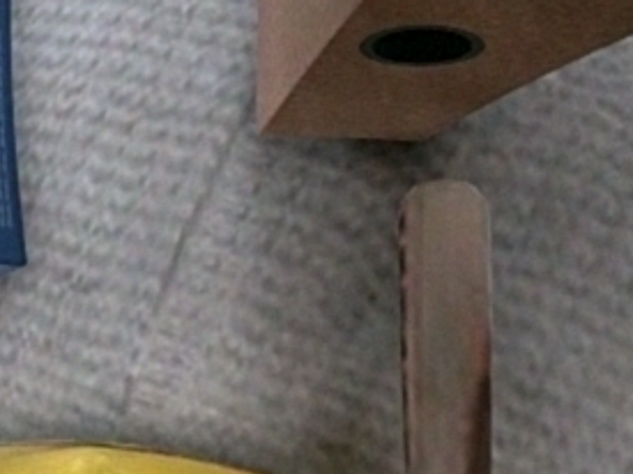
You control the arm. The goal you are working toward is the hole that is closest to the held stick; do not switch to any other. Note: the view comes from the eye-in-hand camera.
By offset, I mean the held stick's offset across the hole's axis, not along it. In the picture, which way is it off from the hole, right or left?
right

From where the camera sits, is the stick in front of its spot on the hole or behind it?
behind

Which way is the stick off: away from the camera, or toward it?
away

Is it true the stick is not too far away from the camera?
No

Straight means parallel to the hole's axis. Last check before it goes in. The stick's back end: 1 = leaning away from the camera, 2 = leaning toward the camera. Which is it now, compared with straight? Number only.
2
